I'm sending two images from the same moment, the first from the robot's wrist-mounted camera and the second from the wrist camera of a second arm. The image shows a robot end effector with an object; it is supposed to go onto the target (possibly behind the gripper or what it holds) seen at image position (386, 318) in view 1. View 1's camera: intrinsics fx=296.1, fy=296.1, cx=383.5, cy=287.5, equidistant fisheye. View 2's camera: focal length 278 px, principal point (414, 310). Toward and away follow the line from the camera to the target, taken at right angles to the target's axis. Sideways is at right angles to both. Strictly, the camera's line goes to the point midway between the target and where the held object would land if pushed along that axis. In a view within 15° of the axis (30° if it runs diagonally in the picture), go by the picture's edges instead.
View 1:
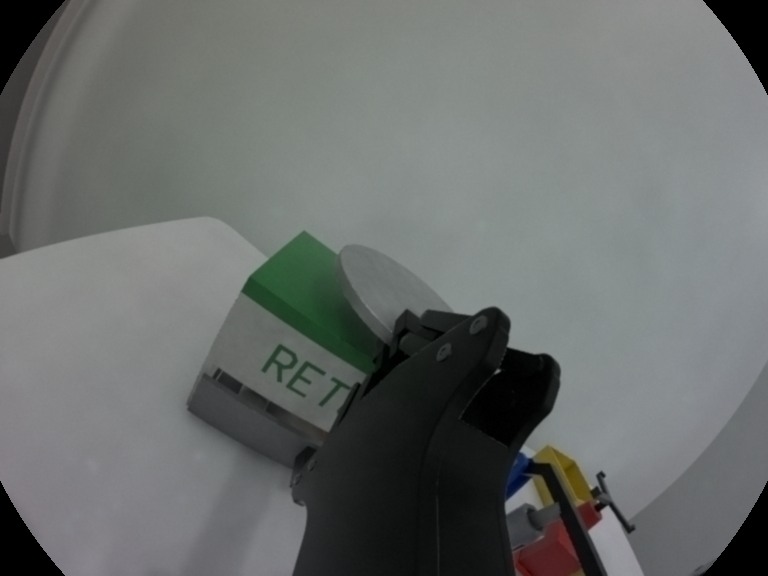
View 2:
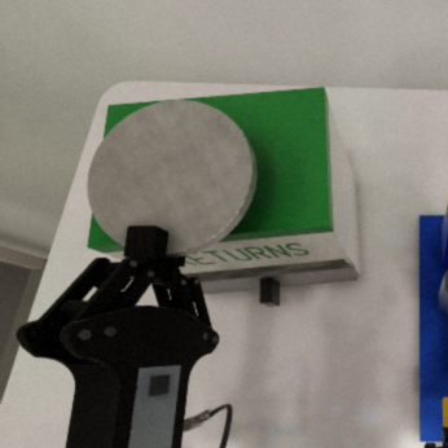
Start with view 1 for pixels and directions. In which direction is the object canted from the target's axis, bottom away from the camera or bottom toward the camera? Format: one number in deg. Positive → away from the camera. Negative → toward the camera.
4
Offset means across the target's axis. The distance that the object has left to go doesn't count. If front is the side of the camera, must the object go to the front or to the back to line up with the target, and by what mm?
To the back, 33 mm.
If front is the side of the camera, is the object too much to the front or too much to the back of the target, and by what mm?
Too much to the front, 33 mm.
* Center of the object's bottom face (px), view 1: (410, 310)
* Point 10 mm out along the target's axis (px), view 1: (395, 308)
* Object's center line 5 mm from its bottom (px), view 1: (416, 304)
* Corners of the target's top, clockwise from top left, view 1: (248, 275), (303, 229), (451, 337), (492, 428)
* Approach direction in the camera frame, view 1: [-0.62, 0.74, 0.26]
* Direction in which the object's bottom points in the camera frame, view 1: [-0.61, 0.72, 0.33]
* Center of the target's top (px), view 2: (213, 161)
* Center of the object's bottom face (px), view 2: (177, 179)
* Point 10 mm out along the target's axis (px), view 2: (203, 151)
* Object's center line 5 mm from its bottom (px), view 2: (170, 175)
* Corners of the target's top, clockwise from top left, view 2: (107, 104), (324, 86), (330, 225), (85, 248)
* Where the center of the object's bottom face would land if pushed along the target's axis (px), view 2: (205, 201)
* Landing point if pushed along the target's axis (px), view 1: (384, 340)
